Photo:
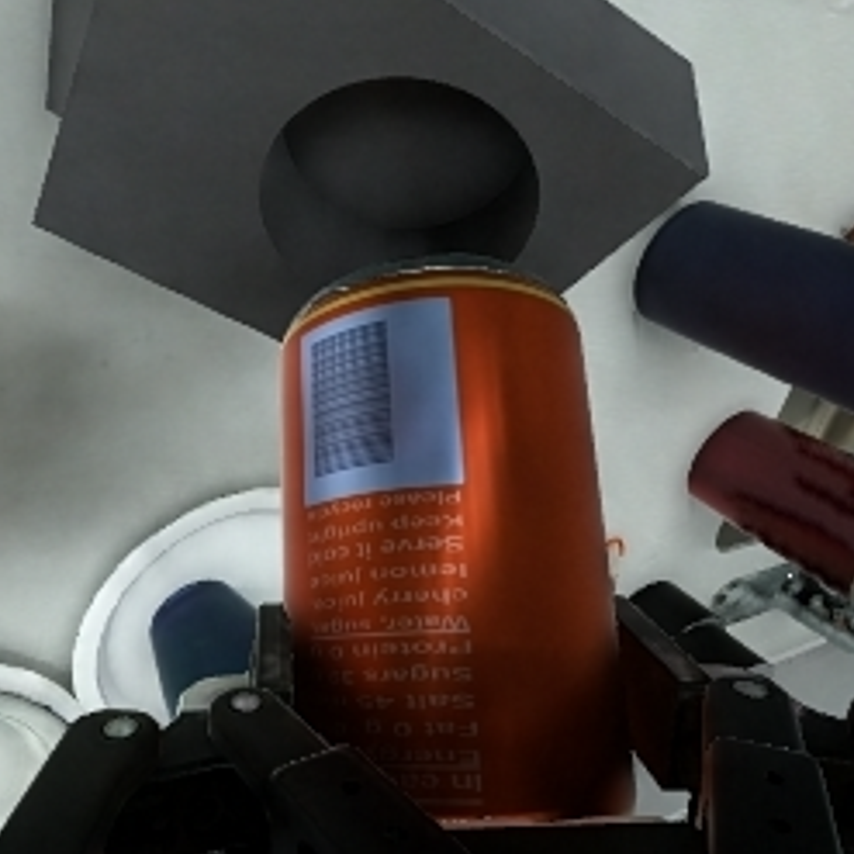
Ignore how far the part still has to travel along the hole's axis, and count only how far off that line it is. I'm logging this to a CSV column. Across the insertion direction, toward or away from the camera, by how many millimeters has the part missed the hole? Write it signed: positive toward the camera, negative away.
-4.2

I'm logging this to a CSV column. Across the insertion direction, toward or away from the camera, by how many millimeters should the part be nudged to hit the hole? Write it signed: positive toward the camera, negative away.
4.2

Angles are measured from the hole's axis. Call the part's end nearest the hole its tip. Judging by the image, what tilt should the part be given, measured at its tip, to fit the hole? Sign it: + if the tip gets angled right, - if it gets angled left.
9°

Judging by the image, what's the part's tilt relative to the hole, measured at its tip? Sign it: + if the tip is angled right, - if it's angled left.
-9°

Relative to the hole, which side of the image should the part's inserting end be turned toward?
Right

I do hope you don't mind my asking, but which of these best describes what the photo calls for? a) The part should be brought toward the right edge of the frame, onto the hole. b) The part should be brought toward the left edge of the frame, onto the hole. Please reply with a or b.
b

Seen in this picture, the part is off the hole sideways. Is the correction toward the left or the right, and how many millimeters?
Toward the left, 9.5 mm

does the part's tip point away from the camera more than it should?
no

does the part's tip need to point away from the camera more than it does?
yes
